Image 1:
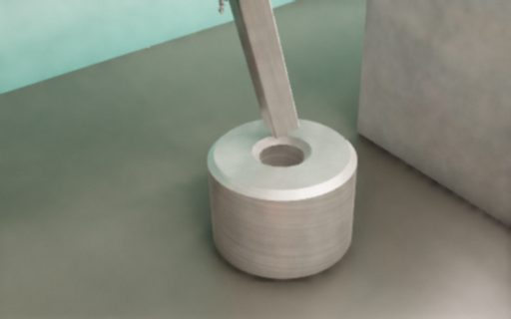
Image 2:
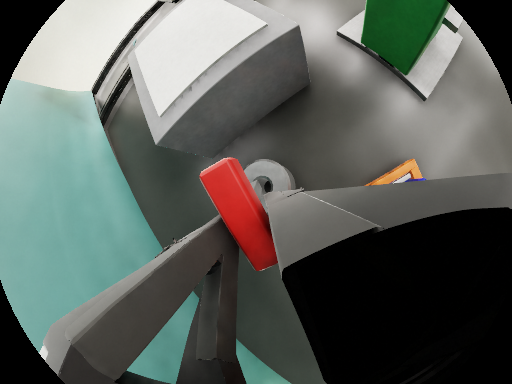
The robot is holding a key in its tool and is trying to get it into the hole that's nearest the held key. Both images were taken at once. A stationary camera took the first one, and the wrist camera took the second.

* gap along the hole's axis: 6.0 mm
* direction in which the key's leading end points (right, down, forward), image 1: [0.21, 0.65, 0.73]
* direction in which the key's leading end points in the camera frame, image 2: [0.05, -0.20, 0.98]
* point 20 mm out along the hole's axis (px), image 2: (252, 186)

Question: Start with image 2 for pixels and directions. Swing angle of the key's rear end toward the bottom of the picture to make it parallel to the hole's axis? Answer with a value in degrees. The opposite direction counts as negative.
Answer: -10

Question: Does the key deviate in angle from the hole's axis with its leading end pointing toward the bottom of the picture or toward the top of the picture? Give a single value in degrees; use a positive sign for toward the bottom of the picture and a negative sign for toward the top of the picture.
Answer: -10
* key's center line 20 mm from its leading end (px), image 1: (268, 75)
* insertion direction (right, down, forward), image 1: [0.02, 0.84, 0.54]
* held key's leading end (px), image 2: (255, 186)
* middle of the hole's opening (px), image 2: (262, 187)

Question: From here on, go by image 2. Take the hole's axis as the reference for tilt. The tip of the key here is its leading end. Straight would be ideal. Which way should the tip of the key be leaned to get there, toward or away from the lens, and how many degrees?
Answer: Toward the lens, 17°

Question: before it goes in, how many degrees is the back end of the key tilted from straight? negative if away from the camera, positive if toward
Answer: +17°

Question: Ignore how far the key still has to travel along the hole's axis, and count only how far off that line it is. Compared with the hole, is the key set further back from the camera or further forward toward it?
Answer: Further back

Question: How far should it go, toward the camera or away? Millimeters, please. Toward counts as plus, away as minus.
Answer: +3.5 mm
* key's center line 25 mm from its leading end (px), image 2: (252, 193)
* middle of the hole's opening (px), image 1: (281, 150)
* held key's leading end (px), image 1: (282, 126)
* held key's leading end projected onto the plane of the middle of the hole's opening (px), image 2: (257, 186)
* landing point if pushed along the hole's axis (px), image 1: (282, 144)

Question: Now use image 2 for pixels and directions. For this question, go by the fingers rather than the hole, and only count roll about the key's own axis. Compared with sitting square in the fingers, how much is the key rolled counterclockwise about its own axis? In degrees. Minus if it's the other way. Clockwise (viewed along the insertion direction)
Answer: 2
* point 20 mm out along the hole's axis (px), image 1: (281, 88)
